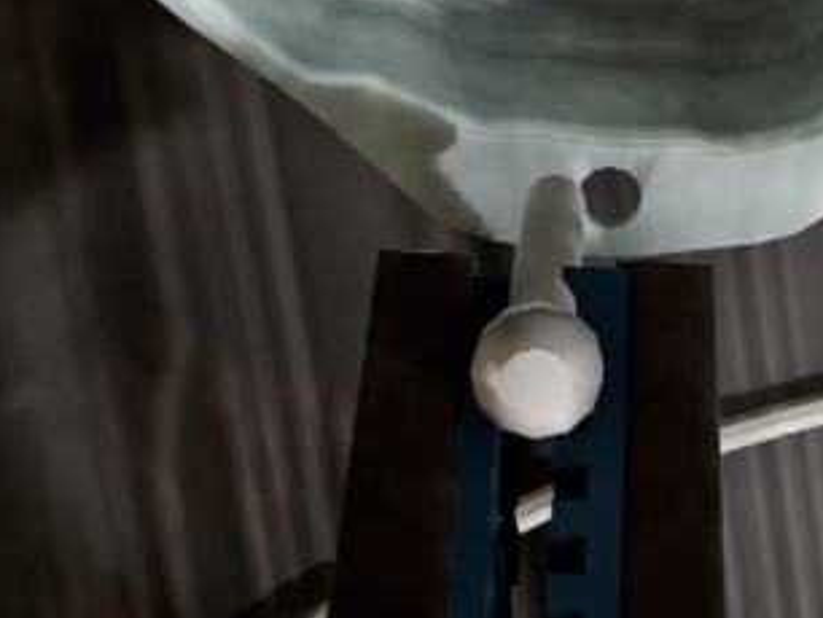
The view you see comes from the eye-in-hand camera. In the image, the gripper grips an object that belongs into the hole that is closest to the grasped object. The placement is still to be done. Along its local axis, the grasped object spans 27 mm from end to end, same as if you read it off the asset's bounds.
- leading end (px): (554, 200)
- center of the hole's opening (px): (609, 197)

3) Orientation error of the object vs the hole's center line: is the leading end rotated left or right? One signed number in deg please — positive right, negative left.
1

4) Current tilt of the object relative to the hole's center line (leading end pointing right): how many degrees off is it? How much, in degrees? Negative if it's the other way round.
1

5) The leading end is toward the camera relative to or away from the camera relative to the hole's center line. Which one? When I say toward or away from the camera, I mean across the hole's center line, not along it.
toward

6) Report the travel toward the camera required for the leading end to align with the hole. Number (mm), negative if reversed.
-2.9
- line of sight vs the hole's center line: 22°
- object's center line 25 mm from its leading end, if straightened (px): (542, 367)
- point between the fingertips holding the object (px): (546, 346)
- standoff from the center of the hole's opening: 8.2 mm
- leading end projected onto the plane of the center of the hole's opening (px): (557, 157)
